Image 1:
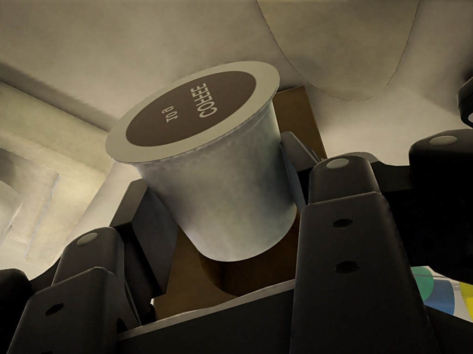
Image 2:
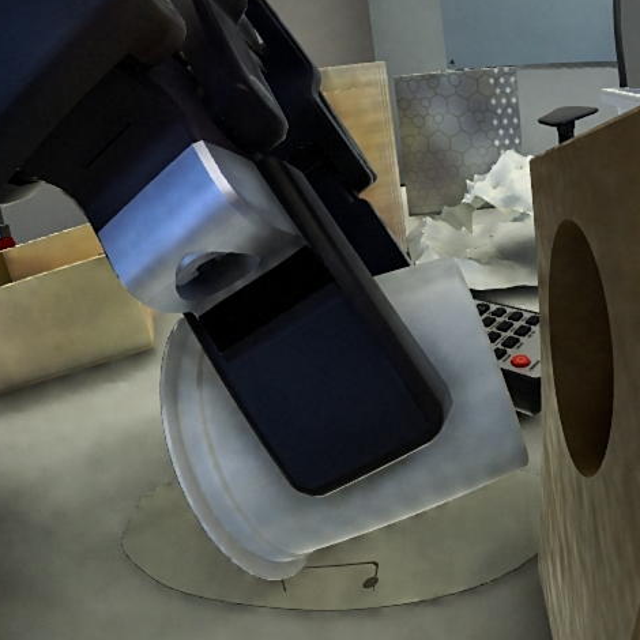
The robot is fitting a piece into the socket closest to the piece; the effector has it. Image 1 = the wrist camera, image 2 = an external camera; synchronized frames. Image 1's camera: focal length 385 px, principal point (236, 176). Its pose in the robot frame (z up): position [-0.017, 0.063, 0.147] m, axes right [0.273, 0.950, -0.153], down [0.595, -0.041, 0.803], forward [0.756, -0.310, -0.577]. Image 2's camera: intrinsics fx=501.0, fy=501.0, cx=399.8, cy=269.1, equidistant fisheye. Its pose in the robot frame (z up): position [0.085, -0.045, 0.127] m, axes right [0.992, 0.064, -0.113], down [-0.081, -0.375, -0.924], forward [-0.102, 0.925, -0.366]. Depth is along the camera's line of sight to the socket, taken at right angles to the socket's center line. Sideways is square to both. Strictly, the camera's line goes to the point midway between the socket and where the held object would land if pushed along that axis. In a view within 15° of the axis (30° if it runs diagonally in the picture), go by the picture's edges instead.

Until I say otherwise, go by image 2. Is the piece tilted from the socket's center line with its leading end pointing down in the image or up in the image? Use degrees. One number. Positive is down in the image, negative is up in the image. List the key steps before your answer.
Leading end at (491, 359)
30 mm back along its center line: (323, 417)
If it were straight, that would be at (312, 369)
The difference has a component of 48.5 px down in the image
At about 5.82 px/mm, that's 48.5 / 5.82 = 8.3 mm
Its rear end leans asin(8.3 / 30) = 16° that way, so its leading end points up in the image
=> -16
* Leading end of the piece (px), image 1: (244, 219)
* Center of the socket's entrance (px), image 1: (254, 240)
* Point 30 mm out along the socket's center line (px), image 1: (230, 193)
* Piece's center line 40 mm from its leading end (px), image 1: (196, 119)
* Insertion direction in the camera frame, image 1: [0.27, 0.60, 0.76]
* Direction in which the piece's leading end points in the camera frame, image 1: [0.35, 0.77, 0.54]
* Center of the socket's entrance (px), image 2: (574, 348)
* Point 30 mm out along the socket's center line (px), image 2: (393, 363)
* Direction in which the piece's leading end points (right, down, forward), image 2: [0.93, -0.35, -0.07]
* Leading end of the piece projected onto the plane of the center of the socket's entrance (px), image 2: (574, 351)
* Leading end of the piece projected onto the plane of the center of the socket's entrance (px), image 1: (254, 239)
